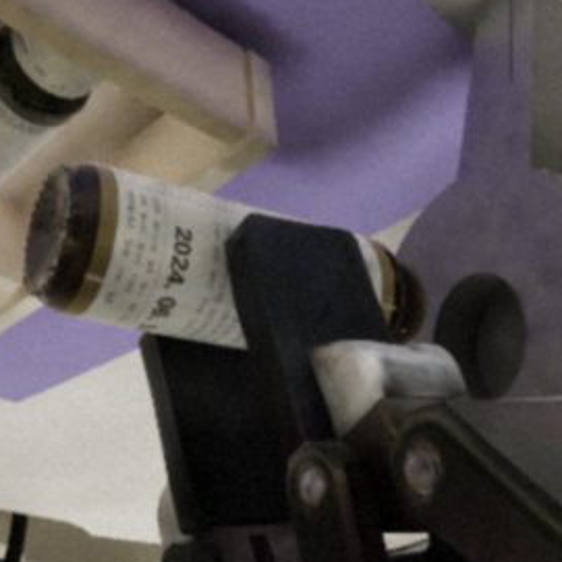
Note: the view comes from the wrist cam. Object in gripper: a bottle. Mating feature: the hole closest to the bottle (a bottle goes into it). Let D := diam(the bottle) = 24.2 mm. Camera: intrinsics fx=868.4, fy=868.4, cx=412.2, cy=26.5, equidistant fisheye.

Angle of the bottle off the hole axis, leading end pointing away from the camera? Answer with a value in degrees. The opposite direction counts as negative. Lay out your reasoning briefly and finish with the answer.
If it were straight, the bottle would be seen about 54° from end-on
It's seen about 50° from end-on
Its rear end leans 54 - 50 = 4° toward the camera, so its leading end points away from the camera
=> 4
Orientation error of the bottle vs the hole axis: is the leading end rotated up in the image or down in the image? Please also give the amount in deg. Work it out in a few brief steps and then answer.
Leading end at (395, 307)
50 mm back along its center line: (161, 258)
If it were straight, that would be at (151, 266)
The difference has a component of 8.6 px up in the image
At about 6.08 px/mm, that's 8.6 / 6.08 = 1.4 mm
Its rear end leans asin(1.4 / 50) = 2° that way, so its leading end points down in the image
=> Down, 2 degrees
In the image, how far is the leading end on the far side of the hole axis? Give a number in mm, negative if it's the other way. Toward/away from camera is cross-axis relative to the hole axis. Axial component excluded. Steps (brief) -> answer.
Leading end at (395, 307), hole at (476, 340)
Gap along the axis ≈ 17.6 mm
Pushed straight in, it lands at (465, 316)
Its miss has a component of 14.3 px away from the camera
Scale that way ≈ 3.25 px/mm
Offset = 14.3 / 3.25 = 4.4 mm
=> 4.4
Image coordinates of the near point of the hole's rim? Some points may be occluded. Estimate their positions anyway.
(525, 345)
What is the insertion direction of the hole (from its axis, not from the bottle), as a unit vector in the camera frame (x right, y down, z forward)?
[0.79, 0.30, 0.54]
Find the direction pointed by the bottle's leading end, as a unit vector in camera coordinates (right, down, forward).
[0.74, 0.33, 0.58]
